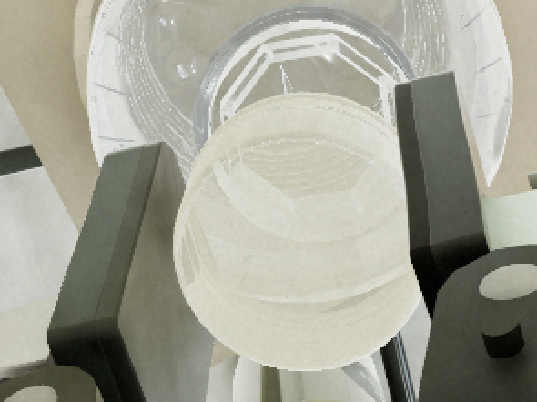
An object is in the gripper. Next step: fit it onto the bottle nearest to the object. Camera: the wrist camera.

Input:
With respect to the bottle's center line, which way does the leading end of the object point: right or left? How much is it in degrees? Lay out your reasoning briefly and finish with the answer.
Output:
Leading end at (307, 210)
10 mm back along its center line: (302, 244)
If it were straight, that would be at (312, 230)
The difference has a component of 10.4 px left
At about 9.55 px/mm, that's 10.4 / 9.55 = 1.1 mm
Its tail end leans asin(1.1 / 10) = 6° that way, so its leading end points right
Final answer: right, 6°
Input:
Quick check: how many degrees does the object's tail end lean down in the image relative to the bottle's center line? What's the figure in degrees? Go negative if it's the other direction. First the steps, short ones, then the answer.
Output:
Leading end at (307, 210)
10 mm back along its center line: (302, 244)
If it were straight, that would be at (312, 230)
The difference has a component of 14.4 px down in the image
At about 9.44 px/mm, that's 14.4 / 9.44 = 1.5 mm
Its tail end leans asin(1.5 / 10) = 9° that way, so its leading end points up in the image
Final answer: 9
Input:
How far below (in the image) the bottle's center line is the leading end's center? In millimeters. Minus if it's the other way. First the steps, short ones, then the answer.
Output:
Leading end at (307, 210), bottle at (315, 134)
Gap along the axis ≈ 4.1 mm
Pushed straight on, it lands at (306, 203)
Its miss has a component of 68.6 px down in the image
Scale that way ≈ 8.64 px/mm
Offset = 68.6 / 8.64 = 7.9 mm
Final answer: 7.9
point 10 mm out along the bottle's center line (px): (320, 148)
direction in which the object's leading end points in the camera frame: [0.06, -0.21, 0.98]
